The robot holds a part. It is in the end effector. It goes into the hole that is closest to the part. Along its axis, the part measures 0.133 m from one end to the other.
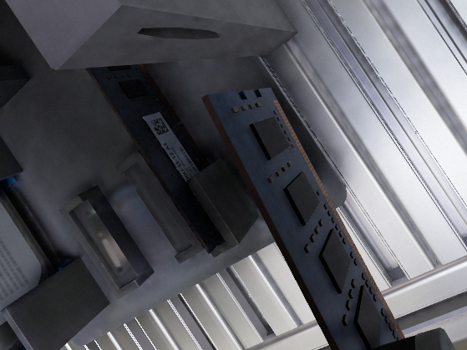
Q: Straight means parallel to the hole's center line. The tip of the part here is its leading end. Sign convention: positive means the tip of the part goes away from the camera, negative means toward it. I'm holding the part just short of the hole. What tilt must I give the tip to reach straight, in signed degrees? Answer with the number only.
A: -3
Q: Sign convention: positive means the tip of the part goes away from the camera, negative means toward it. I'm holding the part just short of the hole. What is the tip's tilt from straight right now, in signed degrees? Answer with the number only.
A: 3
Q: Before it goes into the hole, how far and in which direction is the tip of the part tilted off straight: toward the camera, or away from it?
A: 3° away from the camera
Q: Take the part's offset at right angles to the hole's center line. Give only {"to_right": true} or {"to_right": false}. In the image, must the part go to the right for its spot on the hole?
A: {"to_right": false}
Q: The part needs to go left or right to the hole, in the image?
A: Left
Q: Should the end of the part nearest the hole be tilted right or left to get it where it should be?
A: left
